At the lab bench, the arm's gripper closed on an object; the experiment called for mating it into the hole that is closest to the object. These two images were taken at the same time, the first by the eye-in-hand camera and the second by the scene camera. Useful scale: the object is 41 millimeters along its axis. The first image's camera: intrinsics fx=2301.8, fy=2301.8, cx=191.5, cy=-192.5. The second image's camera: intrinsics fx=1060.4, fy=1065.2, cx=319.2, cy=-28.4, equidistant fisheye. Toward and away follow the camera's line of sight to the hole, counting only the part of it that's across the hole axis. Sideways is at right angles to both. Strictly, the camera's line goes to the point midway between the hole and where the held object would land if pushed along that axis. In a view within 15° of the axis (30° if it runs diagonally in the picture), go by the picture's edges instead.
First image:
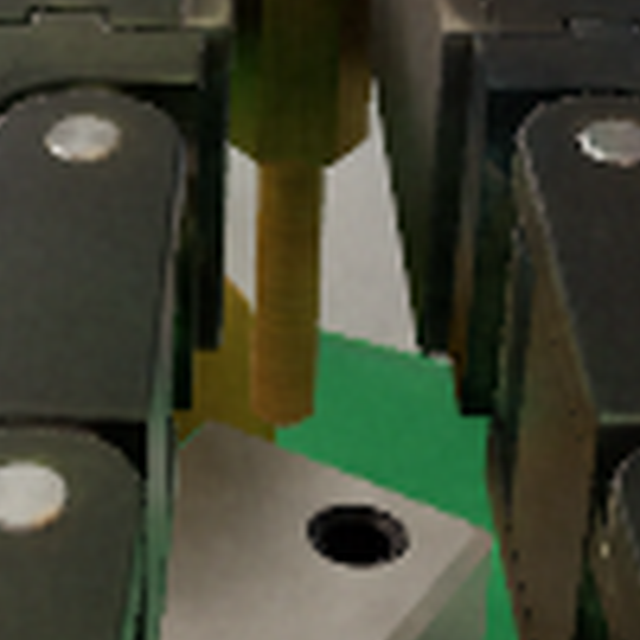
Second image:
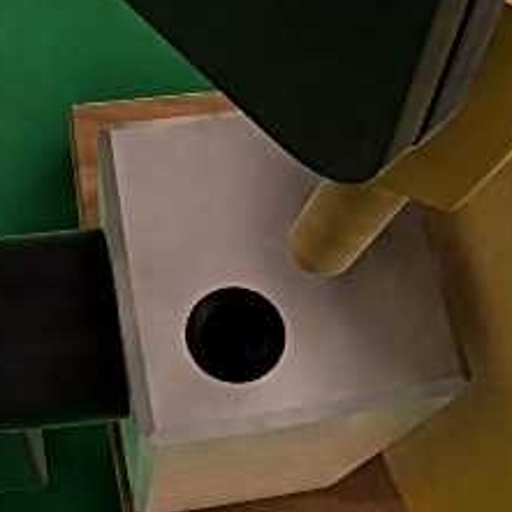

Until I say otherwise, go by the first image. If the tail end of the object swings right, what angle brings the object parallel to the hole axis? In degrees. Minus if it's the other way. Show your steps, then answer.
Lower end at (282, 415)
30 mm back along its center line: (296, 50)
If it were straight, that would be at (306, 62)
The difference has a component of 11.9 px left
At about 13.7 px/mm, that's 11.9 / 13.7 = 0.9 mm
Its tail end leans asin(0.9 / 30) = 2° that way, so its lower end points right
So: 2
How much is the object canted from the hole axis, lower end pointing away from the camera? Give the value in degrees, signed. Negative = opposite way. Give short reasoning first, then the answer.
If it were straight, the object would be seen about 56° from end-on
It's seen about 60° from end-on
Its tail end leans 60 - 56 = 4° away from the camera, so its lower end points towards the camera
So: -4
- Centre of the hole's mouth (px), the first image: (357, 535)
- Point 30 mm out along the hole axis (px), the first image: (385, 194)
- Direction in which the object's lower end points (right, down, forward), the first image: [-0.02, 0.96, 0.26]
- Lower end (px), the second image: (320, 246)
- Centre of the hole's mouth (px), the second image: (235, 334)
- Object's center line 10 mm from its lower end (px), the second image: (356, 199)
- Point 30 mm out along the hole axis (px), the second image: (291, 188)
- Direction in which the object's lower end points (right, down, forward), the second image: [-0.23, 0.53, 0.82]
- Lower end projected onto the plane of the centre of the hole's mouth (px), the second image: (298, 289)
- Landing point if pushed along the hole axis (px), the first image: (274, 527)
